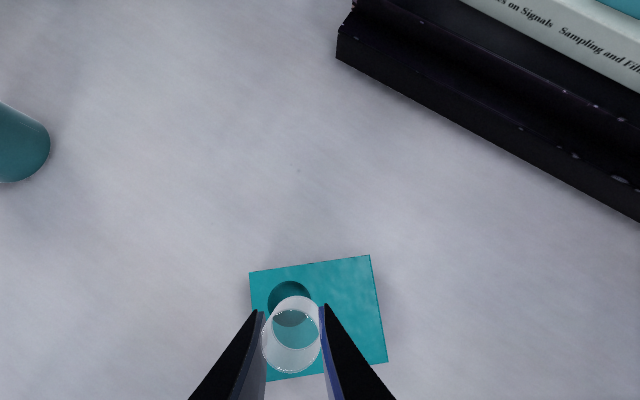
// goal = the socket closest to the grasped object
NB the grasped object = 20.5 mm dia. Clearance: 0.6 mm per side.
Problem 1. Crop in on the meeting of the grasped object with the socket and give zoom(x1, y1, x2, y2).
zoom(240, 250, 370, 380)
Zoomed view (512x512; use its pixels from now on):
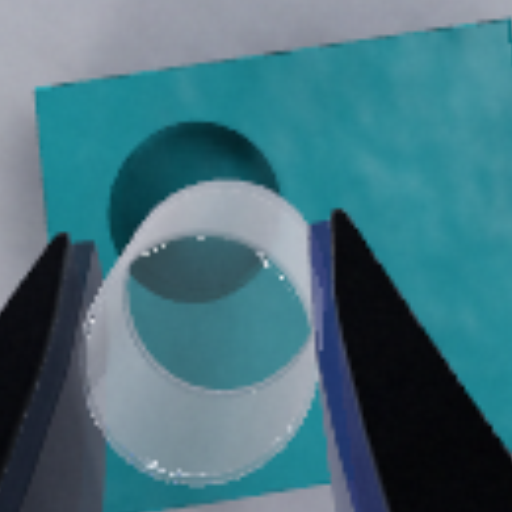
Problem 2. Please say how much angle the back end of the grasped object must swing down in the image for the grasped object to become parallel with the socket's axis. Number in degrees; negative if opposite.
-3
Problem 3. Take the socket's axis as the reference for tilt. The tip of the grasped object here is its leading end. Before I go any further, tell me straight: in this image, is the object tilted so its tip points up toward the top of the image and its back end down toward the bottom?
Yes
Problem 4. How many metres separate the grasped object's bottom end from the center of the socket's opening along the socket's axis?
Hard to tell when looking along the axis: about 0.0280 to 0.0450 m. A side view would settle it.
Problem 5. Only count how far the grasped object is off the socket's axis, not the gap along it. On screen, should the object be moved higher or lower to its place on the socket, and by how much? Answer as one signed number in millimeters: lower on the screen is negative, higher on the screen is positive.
+3.9 mm
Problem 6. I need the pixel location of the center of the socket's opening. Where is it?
x=195, y=210
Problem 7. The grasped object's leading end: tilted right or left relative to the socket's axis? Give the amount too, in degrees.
1° right
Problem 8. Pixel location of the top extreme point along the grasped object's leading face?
x=225, y=179
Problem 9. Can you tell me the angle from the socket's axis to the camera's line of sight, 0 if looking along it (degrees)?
8
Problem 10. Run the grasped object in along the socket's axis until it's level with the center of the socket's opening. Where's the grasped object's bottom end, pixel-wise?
x=239, y=243
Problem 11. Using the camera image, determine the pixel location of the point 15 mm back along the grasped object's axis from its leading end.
x=210, y=325
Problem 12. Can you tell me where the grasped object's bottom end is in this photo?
x=224, y=286
